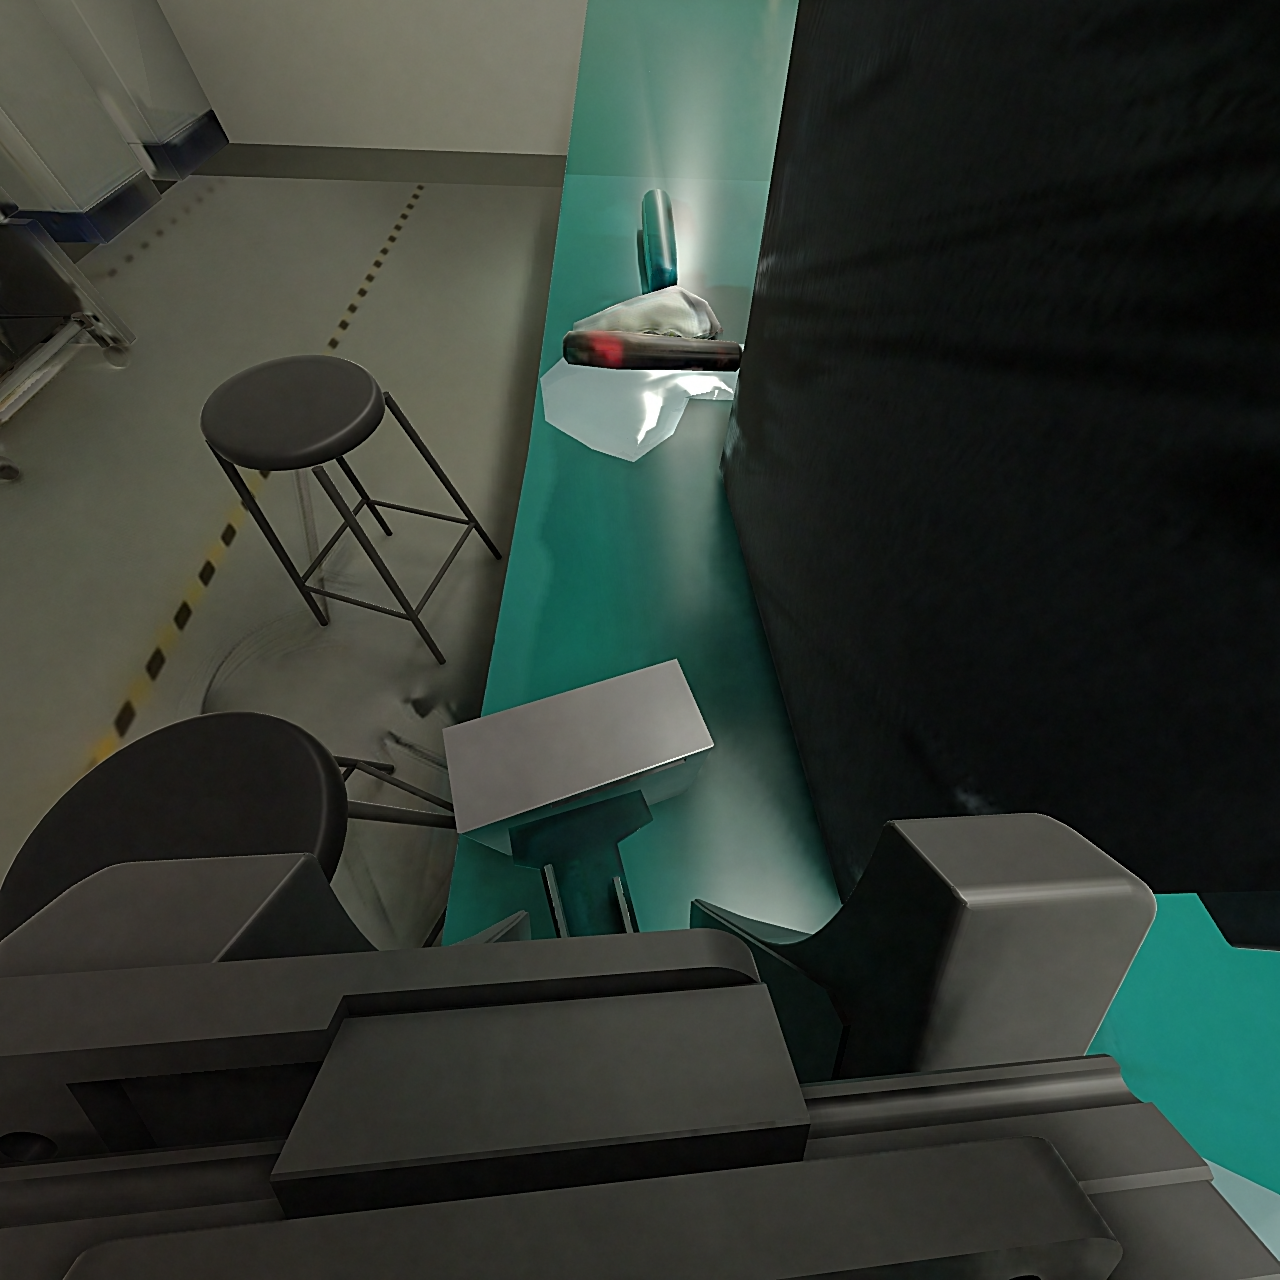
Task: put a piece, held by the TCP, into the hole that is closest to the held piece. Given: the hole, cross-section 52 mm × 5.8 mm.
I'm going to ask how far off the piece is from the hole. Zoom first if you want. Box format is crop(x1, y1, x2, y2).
crop(320, 660, 730, 1070)
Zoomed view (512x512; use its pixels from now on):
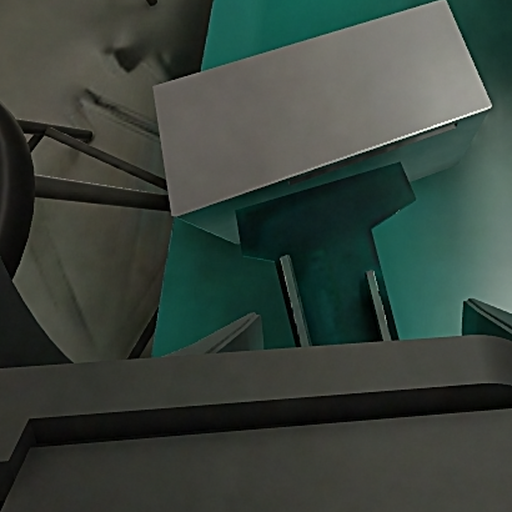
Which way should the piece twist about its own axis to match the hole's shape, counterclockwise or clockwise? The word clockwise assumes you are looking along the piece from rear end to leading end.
counterclockwise
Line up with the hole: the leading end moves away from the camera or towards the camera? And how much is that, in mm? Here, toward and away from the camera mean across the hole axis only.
away, 2.5 mm
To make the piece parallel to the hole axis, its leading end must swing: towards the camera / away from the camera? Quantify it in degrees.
towards, 4 degrees
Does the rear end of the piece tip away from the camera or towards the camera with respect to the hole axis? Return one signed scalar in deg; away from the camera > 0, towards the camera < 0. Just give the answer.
-4
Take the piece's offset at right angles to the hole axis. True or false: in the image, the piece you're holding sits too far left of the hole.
True
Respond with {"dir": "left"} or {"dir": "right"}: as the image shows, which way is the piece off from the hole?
{"dir": "left"}
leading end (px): (319, 183)
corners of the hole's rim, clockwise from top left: (287, 181), (458, 122), (455, 127), (290, 185)
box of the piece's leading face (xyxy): [235, 157, 398, 212]
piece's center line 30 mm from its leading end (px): (349, 298)
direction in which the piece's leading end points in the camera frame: [-0.32, -0.79, 0.52]
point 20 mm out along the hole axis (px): (397, 223)
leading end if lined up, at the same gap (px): (378, 164)
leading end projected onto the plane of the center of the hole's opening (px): (316, 172)
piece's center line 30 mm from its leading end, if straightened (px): (350, 298)
